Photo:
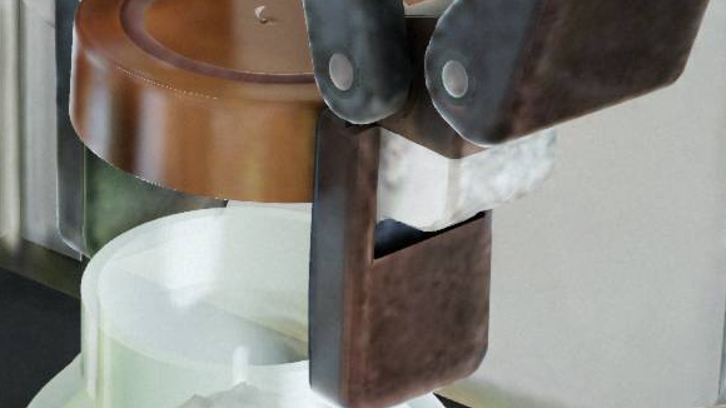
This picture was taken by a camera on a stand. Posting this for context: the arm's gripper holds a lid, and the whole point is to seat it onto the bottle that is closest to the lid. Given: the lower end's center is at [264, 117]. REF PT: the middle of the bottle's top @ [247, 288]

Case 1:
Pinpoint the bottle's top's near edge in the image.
[245, 375]
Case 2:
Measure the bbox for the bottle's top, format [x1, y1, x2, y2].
[80, 206, 413, 375]
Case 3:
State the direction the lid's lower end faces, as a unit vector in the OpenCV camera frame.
[-0.06, 0.90, 0.42]
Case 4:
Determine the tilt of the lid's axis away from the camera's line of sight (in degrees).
65 degrees
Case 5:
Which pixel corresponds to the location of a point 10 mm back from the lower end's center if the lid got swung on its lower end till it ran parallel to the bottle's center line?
[265, 40]
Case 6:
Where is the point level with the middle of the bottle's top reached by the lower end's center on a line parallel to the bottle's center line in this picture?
[260, 273]
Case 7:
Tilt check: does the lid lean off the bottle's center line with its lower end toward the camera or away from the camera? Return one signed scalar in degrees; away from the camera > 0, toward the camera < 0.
-4
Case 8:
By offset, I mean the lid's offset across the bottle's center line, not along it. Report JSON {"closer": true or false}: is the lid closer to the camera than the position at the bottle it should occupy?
{"closer": false}
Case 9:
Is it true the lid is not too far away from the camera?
No
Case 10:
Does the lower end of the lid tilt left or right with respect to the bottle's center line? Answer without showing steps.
Left
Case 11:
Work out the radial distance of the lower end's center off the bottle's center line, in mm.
3.7 mm
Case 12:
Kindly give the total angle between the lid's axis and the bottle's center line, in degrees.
4 degrees
